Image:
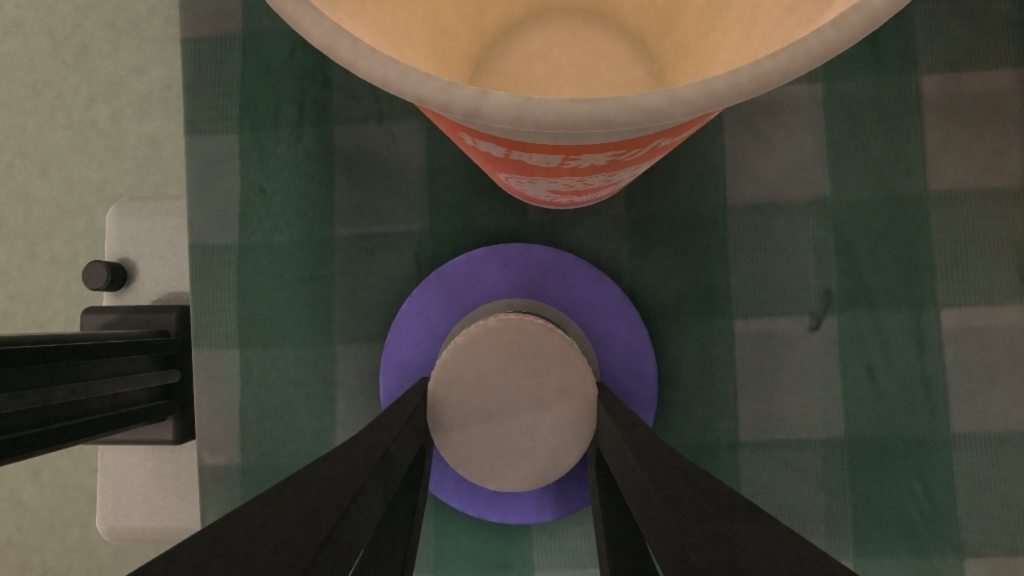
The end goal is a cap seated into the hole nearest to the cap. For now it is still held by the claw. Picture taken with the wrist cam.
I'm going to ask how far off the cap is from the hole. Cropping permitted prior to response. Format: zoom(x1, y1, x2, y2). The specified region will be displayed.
zoom(410, 240, 650, 480)
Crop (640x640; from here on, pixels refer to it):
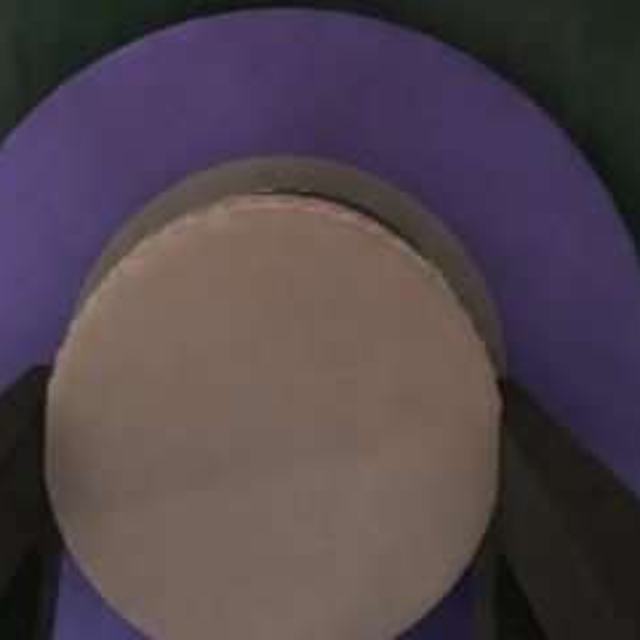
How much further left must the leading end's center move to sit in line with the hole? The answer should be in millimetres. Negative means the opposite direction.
0
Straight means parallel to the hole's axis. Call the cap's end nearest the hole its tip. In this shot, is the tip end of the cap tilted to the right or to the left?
It's tilted to the left.
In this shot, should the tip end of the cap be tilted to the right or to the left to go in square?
It should be tilted to the right.
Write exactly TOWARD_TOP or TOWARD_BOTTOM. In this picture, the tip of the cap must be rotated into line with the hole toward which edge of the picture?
TOWARD_BOTTOM
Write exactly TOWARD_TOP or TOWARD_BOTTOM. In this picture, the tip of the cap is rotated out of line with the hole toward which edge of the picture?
TOWARD_TOP
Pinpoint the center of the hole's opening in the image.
(283, 378)
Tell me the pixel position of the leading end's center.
(273, 402)
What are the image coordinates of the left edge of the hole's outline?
(96, 376)
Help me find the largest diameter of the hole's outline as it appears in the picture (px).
382
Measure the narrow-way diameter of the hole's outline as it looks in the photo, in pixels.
374
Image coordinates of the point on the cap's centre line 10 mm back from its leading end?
(272, 425)
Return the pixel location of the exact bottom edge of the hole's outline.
(283, 570)
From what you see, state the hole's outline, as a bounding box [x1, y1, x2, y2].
[96, 189, 473, 569]
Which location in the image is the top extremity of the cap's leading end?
(273, 194)
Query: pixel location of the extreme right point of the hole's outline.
(473, 379)
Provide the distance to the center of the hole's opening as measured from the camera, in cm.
13.8 cm
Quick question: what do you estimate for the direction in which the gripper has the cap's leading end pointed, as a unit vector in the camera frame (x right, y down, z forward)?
[0.00, 0.02, 1.00]
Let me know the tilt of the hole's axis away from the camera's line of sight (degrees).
8
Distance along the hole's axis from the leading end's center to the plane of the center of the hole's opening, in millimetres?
Hard to tell when looking along the axis: roughly 9 to 24 mm. A side view would help.
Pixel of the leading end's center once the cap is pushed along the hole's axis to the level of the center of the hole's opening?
(282, 380)
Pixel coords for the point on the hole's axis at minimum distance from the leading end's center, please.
(273, 400)
